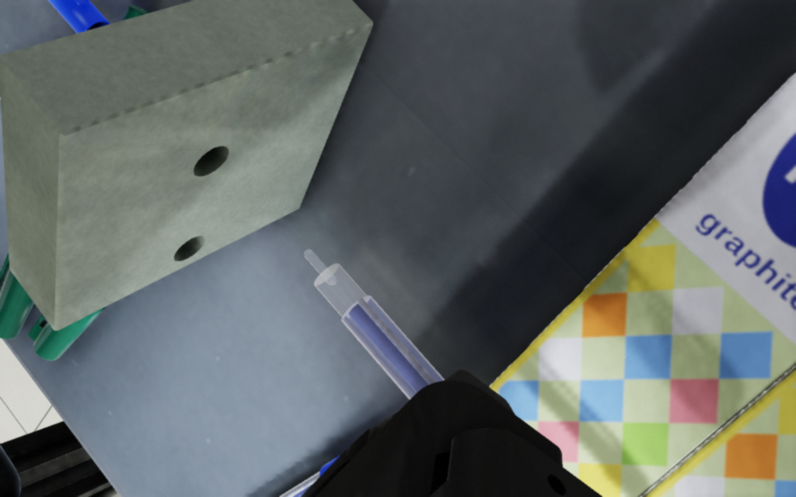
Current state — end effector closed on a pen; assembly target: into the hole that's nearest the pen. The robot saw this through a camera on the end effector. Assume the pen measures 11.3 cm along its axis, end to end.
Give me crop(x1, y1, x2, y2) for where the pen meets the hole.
crop(110, 40, 430, 360)
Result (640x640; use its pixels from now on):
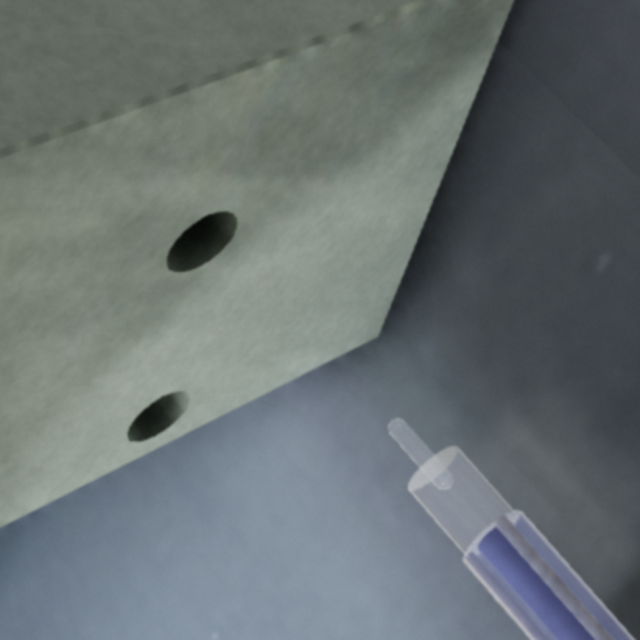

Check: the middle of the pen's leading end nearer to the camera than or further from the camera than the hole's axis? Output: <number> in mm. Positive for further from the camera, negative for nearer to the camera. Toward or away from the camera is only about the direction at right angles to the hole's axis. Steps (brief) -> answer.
Leading end at (392, 421), hole at (202, 242)
Gap along the axis ≈ 33.5 mm
Pushed straight in, it lands at (223, 224)
Its miss has a component of 0.6 px nearer to the camera
Scale that way ≈ 3.77 px/mm
Offset = 0.6 / 3.77 = 0.2 mm
Answer: -0.2

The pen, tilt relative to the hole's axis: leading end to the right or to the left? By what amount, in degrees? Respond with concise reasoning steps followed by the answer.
Leading end at (392, 421)
30 mm back along its center line: (557, 609)
If it were straight, that would be at (555, 611)
The difference has a component of 2.5 px to the right
At about 8.84 px/mm, that's 2.5 / 8.84 = 0.3 mm
Its tail end leans asin(0.3 / 30) = 1° that way, so its leading end points to the left
Answer: left, 1°

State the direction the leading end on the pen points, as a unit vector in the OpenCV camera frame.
[-0.65, -0.71, 0.25]

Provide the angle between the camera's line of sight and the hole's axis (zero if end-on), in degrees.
63°

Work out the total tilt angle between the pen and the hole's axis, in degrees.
1°
